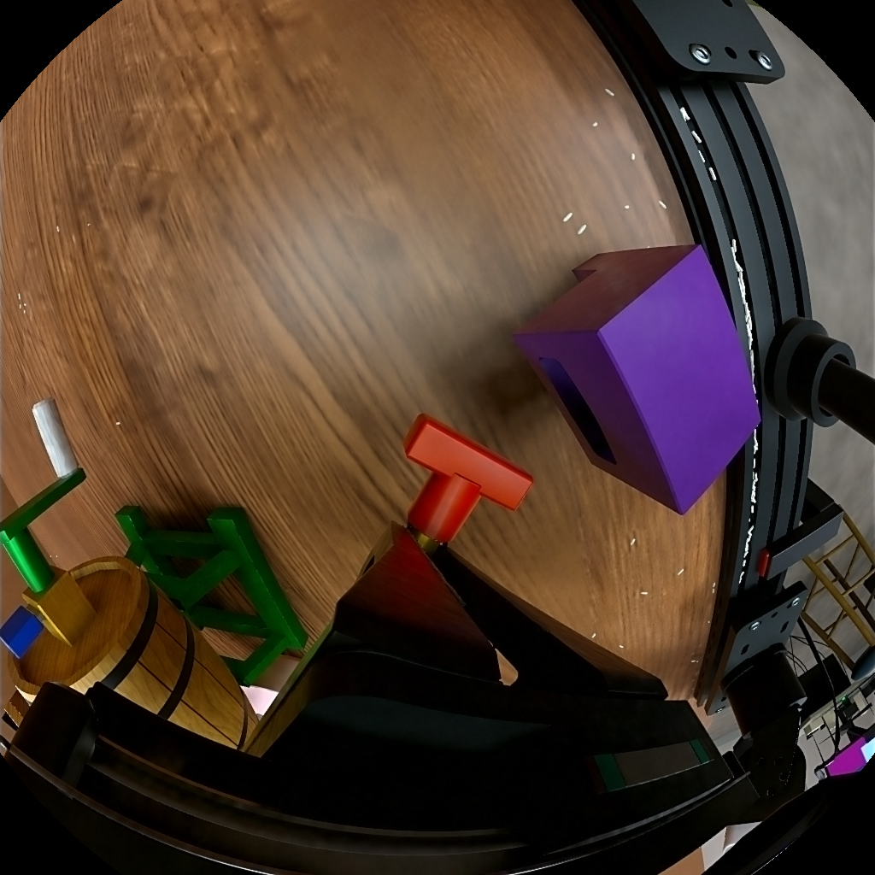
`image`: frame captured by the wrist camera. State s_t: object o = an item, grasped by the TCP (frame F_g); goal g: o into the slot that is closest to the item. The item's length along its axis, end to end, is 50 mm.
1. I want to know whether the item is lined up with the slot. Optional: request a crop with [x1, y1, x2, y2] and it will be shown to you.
[250, 240, 690, 680]
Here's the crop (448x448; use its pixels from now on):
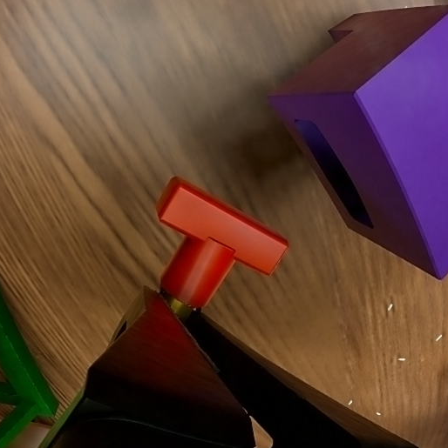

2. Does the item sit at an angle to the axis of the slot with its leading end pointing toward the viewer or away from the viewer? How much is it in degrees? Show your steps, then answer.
If it were straight, the item would be seen about 86° from end-on
It's seen about 96° from end-on
Its rear end leans 96 - 86 = 10° away from the viewer, so its leading end points toward the viewer
Answer: Toward, 10°

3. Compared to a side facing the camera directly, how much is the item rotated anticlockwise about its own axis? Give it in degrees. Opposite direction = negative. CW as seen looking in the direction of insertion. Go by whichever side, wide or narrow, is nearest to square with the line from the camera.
-22

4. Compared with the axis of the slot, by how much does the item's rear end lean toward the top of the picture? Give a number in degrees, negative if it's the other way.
-19

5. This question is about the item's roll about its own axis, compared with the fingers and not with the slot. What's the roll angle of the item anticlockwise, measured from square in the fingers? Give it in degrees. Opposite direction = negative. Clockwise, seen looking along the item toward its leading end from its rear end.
0

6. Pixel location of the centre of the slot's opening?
(336, 175)

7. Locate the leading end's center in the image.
(234, 209)

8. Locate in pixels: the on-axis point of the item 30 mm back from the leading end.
(180, 294)

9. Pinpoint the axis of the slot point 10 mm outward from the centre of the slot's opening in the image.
(311, 196)

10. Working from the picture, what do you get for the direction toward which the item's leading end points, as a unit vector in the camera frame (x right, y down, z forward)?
[0.51, -0.85, -0.14]

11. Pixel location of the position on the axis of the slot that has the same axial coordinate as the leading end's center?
(259, 240)

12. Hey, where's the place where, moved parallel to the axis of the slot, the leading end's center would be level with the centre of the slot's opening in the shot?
(312, 145)

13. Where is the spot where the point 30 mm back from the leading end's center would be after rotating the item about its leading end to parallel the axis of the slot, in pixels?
(151, 274)
